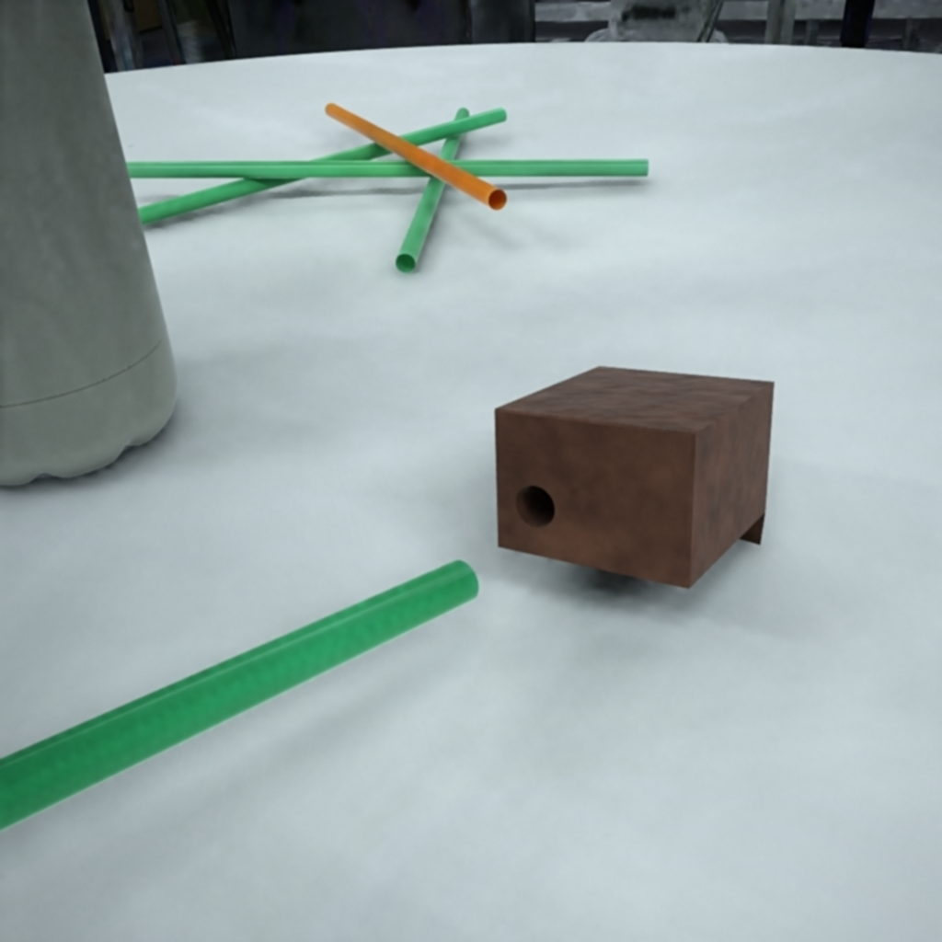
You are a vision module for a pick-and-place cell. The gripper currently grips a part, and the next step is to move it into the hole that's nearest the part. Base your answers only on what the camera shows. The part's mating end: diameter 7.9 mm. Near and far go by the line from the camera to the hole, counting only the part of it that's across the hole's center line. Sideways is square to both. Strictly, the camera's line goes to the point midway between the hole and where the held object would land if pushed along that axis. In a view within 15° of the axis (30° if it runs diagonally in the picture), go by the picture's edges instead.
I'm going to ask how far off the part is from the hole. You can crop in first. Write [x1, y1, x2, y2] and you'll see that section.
[340, 400, 660, 720]
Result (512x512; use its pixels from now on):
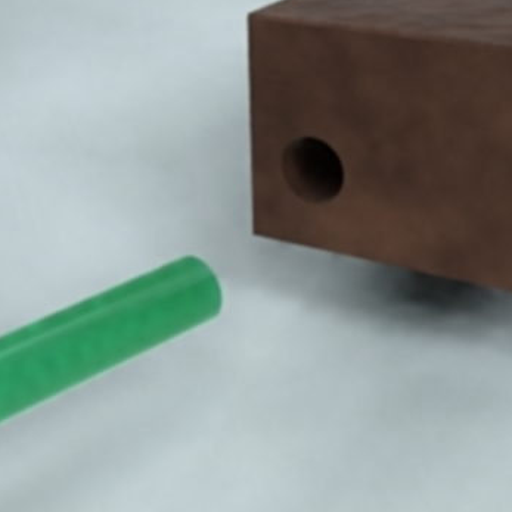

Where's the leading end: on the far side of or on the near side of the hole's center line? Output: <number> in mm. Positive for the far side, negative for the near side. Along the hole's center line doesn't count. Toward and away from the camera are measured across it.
+4.7

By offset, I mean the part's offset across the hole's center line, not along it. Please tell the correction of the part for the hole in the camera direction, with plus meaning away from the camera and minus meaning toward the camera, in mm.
-4.7 mm

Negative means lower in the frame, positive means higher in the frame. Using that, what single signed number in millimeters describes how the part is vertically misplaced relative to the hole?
-4.5 mm

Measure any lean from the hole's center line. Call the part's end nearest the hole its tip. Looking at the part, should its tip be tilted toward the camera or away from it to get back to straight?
away

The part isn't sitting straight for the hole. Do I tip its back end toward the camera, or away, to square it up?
Toward
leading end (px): (195, 289)
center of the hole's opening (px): (312, 170)
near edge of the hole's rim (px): (337, 154)
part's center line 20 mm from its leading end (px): (60, 351)
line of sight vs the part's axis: 48.7 degrees
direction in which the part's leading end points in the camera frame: [0.68, -0.23, 0.70]
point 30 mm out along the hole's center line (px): (170, 255)

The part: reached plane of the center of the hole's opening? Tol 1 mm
no
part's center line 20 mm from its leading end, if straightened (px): (83, 362)
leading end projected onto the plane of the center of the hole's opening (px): (305, 218)
